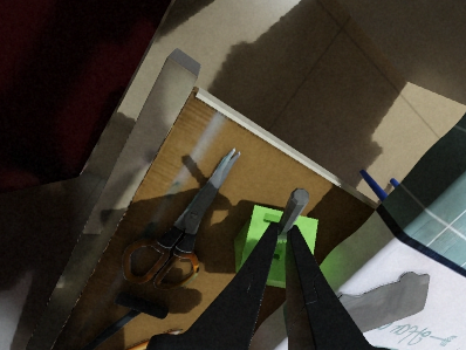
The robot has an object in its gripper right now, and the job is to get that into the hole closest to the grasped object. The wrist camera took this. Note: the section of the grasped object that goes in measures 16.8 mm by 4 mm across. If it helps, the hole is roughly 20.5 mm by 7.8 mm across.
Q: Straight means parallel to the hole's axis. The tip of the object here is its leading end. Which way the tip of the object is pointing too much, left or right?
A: It points too much to the right.

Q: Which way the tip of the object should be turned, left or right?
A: It should be turned to the left.

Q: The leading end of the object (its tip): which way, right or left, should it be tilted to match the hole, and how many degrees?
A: Left, 3°

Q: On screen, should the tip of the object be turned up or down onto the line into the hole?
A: down

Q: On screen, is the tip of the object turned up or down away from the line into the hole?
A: up

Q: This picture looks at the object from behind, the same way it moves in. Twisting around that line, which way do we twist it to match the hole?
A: Clockwise.

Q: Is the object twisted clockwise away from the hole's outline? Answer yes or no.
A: No

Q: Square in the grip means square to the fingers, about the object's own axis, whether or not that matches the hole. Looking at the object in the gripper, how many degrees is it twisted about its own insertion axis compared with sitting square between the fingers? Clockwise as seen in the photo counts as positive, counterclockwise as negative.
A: -6°
